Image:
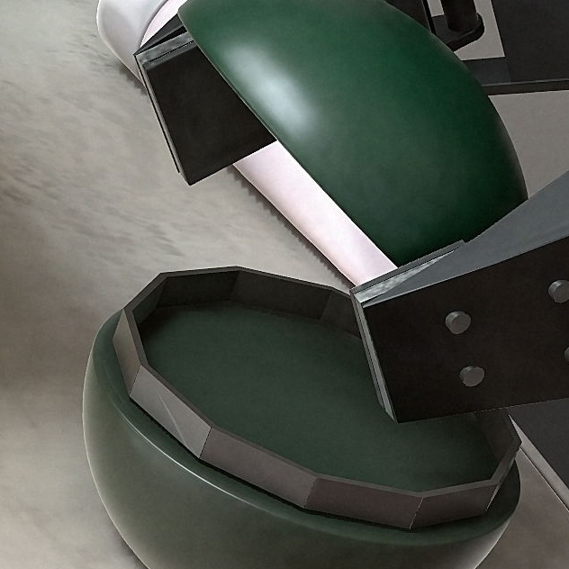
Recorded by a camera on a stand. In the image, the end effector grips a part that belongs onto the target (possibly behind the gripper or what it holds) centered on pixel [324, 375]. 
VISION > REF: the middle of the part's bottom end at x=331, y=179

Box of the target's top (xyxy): [123, 266, 520, 495]
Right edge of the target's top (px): x=520, y=452
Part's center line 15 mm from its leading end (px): x=396, y=117
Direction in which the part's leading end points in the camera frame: [-0.73, 0.67, 0.14]
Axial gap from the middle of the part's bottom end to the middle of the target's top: 26 mm
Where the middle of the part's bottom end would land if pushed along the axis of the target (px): x=280, y=309
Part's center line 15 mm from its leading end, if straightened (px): x=361, y=100
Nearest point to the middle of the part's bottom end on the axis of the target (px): x=378, y=242
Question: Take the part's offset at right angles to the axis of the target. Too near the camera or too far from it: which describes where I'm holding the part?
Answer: Too far from it.
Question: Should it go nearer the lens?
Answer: Yes
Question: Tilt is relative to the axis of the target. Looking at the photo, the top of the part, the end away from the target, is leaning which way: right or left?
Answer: right
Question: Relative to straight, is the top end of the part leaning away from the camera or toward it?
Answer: It leans 18 degrees away from the camera.
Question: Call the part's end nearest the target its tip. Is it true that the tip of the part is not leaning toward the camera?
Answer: No
